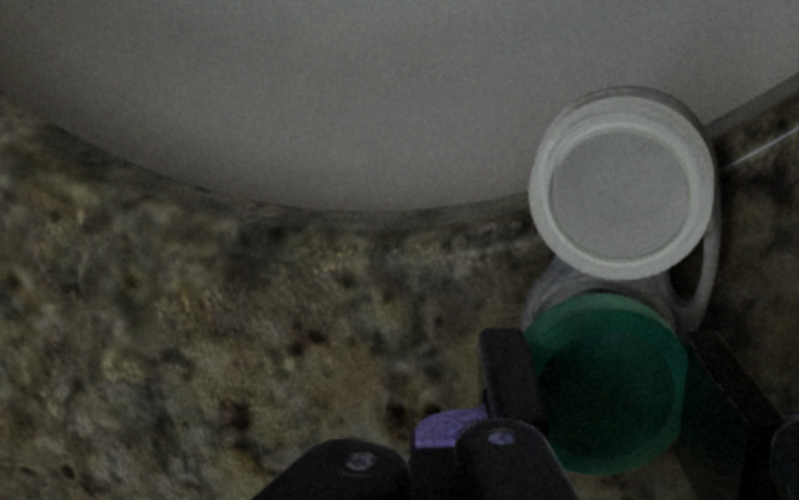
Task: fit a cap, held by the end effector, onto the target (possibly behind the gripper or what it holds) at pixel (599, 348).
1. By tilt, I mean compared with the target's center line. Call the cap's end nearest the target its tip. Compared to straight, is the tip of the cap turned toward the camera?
No
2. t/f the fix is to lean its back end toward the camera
false
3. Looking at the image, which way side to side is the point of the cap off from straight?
Left
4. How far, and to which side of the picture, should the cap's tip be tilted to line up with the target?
15.5° to the right
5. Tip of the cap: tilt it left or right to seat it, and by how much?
Right by 15.5°
